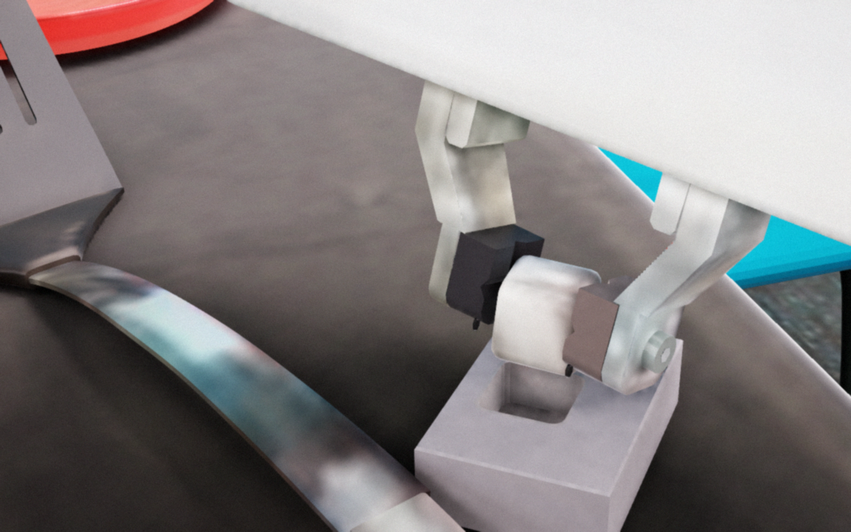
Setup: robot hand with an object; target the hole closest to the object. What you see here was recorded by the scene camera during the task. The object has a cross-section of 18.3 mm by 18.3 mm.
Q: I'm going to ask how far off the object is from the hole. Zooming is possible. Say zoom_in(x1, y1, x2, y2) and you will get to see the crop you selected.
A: zoom_in(370, 240, 660, 530)
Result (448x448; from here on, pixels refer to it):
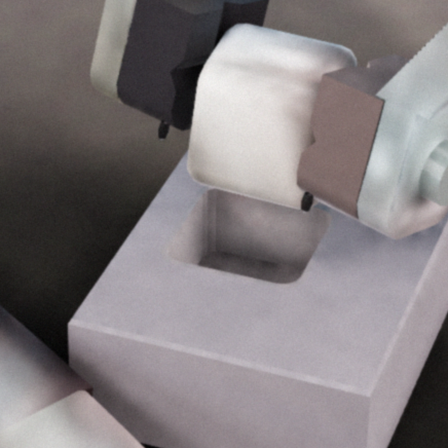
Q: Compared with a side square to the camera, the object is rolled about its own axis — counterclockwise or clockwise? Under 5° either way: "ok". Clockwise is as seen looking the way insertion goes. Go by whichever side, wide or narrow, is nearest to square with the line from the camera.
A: Clockwise
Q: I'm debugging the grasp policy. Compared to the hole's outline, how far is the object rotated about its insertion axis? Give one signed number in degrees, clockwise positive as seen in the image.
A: -4°
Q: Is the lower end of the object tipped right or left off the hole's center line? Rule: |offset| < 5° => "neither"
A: Left
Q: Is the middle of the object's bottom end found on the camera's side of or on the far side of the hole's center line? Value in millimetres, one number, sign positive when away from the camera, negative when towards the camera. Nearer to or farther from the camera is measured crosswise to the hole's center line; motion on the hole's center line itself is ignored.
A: -1
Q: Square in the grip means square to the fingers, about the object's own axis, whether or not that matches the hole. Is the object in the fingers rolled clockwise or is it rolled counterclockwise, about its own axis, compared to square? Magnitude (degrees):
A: 22° counterclockwise
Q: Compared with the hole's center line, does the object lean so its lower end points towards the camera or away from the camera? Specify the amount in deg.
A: 3° towards
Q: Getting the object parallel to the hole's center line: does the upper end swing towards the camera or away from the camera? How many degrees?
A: 3° towards
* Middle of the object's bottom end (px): [263, 174]
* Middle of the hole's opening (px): [250, 234]
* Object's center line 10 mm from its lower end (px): [273, 109]
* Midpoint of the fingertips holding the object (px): [263, 156]
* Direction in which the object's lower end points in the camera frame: [-0.09, 0.88, 0.46]
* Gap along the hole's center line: 11 mm
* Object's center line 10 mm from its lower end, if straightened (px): [264, 110]
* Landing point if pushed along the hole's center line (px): [261, 240]
